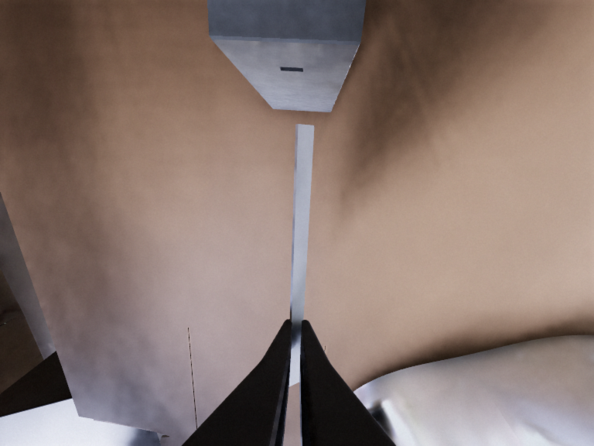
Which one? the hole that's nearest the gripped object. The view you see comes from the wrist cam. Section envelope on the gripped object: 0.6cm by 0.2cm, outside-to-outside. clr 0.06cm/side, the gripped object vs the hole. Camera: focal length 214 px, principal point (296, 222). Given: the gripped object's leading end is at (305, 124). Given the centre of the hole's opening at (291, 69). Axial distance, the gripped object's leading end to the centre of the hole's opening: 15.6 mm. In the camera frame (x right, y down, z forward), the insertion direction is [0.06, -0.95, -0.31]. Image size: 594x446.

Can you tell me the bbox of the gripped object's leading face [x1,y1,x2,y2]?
[295, 123, 314, 125]
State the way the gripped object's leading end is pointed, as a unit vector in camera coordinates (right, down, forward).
[0.04, -0.95, -0.32]
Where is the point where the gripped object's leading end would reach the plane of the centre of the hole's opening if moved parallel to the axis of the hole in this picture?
(308, 69)
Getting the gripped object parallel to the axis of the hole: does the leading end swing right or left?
right
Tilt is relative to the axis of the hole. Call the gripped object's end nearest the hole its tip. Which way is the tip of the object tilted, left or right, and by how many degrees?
Left, 1.6 degrees
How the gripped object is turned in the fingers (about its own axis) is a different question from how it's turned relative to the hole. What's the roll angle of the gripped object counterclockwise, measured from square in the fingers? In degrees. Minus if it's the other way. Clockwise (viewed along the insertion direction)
-26.9
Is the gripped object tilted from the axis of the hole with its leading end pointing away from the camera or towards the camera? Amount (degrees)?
towards, 0.8°
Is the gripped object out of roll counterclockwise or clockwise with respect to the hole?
clockwise
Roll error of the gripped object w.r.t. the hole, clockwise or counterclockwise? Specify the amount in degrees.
clockwise, 29.4°
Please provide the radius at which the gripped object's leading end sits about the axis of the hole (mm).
5.4 mm
